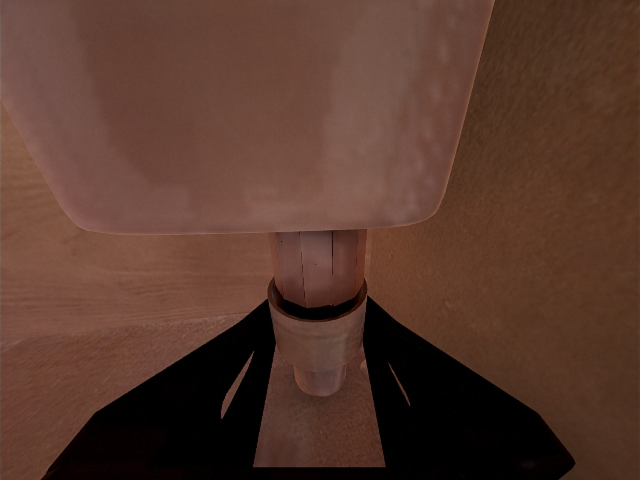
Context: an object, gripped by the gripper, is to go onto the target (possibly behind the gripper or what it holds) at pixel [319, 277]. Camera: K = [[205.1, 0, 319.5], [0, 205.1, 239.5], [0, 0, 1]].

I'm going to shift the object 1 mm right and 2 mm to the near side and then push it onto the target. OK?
Not yet. That move goes the wrong way. Swing the object's back end 2.4° to the near side, pivoting on its leading end. Shift the object 1 mm right and 2 mm to the far side. Then slide it straight on.
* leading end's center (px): [317, 283]
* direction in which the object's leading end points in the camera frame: [-0.02, -0.89, -0.46]
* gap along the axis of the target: 2 mm
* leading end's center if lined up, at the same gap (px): [319, 281]
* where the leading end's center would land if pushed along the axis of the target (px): [317, 280]
